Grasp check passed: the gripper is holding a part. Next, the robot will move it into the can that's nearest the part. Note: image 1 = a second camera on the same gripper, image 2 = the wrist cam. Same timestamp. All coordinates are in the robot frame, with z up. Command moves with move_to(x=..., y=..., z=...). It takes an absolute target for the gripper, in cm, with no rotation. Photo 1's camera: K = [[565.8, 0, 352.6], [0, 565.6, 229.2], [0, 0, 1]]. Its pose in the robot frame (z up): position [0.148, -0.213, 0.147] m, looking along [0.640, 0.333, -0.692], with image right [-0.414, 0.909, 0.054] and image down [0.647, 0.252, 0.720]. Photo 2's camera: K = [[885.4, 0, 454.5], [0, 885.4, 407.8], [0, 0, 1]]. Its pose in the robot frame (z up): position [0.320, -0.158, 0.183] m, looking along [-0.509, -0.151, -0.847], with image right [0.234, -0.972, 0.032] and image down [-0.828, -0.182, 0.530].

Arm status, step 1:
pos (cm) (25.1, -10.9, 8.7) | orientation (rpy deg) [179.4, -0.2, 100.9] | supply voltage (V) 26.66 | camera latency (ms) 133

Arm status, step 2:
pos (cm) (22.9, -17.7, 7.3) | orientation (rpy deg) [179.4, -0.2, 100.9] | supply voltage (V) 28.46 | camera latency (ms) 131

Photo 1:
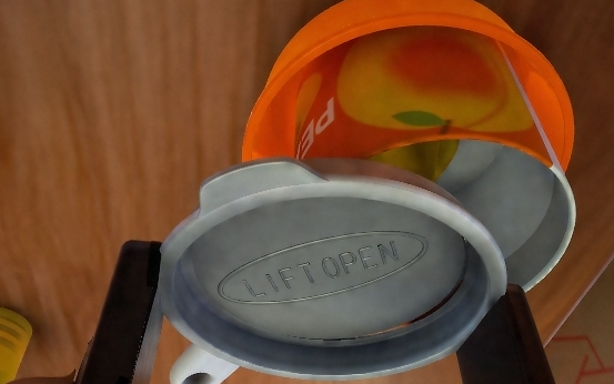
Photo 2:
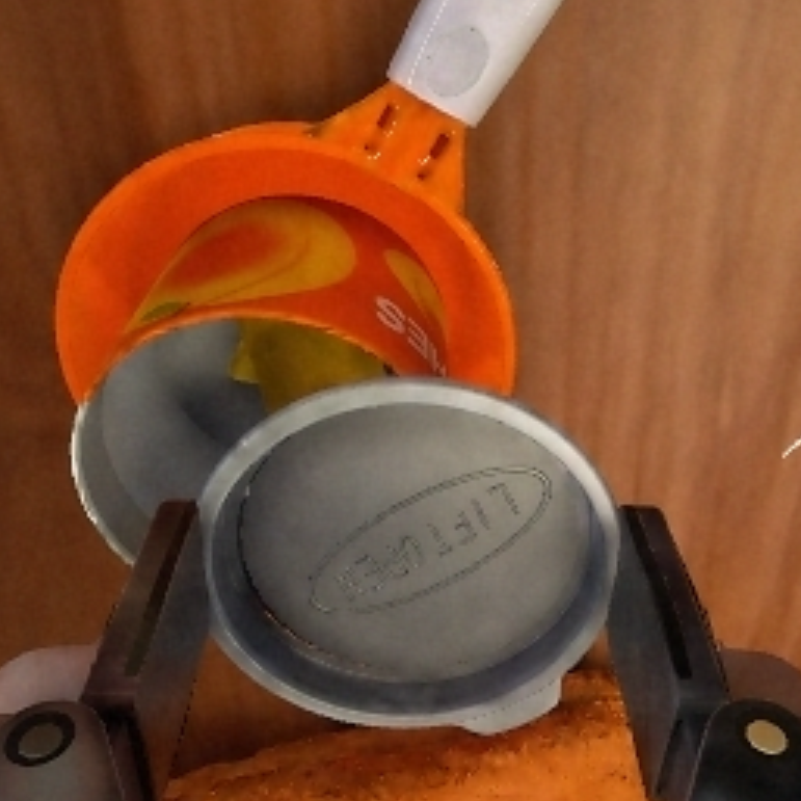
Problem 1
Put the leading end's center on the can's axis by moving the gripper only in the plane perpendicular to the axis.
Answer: move_to(x=22.7, y=-15.2, z=7.3)
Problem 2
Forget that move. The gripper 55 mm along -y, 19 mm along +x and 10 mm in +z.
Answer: move_to(x=24.8, y=-23.2, z=8.3)
